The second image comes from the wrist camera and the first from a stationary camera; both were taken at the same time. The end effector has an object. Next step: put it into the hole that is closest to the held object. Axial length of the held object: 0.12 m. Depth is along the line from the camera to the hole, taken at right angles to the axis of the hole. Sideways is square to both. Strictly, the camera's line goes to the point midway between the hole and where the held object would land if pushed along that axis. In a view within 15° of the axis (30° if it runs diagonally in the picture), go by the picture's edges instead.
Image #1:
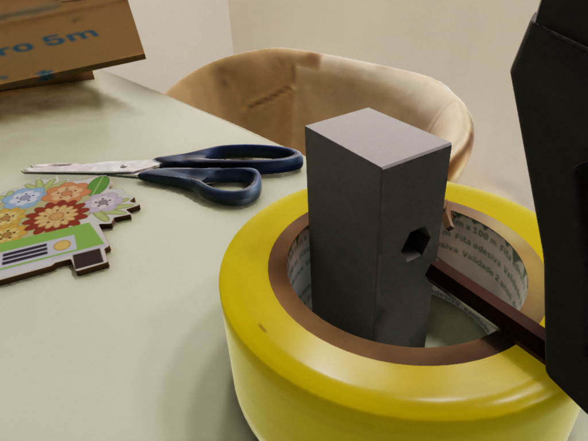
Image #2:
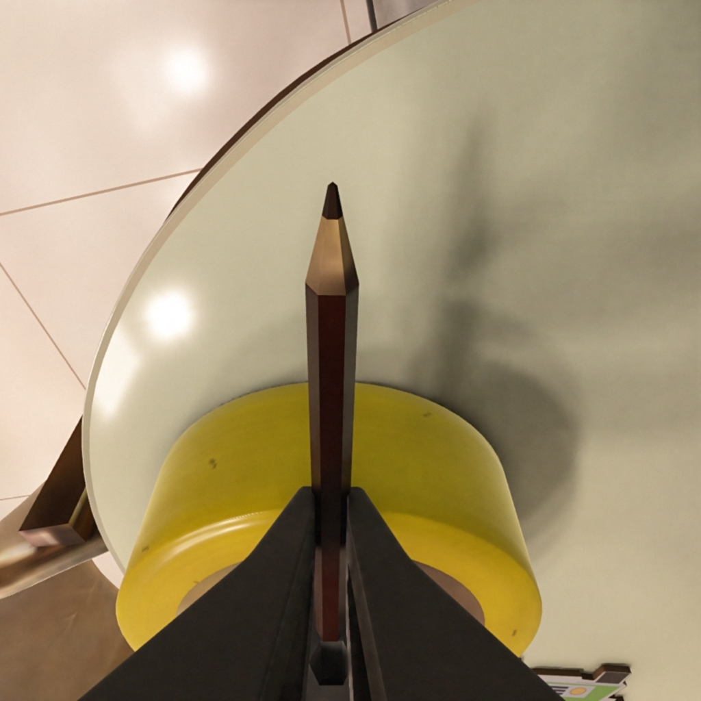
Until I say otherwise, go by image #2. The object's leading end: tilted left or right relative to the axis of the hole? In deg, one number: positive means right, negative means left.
-1

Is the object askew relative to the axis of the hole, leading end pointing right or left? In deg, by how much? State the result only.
Left, 1°

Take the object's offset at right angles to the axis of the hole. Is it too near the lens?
No

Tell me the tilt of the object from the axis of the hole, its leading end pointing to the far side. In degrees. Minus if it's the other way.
1

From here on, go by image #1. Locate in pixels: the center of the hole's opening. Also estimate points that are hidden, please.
(416, 244)

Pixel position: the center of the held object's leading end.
(434, 270)

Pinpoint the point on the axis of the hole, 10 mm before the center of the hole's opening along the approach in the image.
(440, 260)

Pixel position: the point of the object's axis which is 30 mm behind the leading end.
(521, 330)

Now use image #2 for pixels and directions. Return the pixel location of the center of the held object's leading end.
(330, 628)

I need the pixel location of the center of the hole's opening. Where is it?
(331, 662)

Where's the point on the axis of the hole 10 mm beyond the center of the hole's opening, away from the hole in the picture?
(330, 644)

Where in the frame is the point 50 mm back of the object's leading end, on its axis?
(331, 515)

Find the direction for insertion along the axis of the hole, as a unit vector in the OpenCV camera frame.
[-0.01, 0.79, 0.61]

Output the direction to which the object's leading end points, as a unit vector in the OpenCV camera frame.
[-0.03, 0.78, 0.62]

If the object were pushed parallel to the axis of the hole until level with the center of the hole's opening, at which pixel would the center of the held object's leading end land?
(330, 642)

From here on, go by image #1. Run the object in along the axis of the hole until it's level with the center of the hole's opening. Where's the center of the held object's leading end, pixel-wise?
(415, 257)

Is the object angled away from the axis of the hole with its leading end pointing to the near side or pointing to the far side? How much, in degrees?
Far side, 1°

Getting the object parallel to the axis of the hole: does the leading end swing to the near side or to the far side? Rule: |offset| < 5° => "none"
none
